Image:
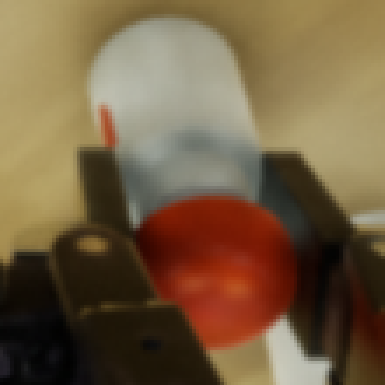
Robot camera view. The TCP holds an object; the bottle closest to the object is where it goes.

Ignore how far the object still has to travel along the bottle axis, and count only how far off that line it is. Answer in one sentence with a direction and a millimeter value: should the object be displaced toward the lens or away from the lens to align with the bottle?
It should be displaced 3.2 mm away from the lens.
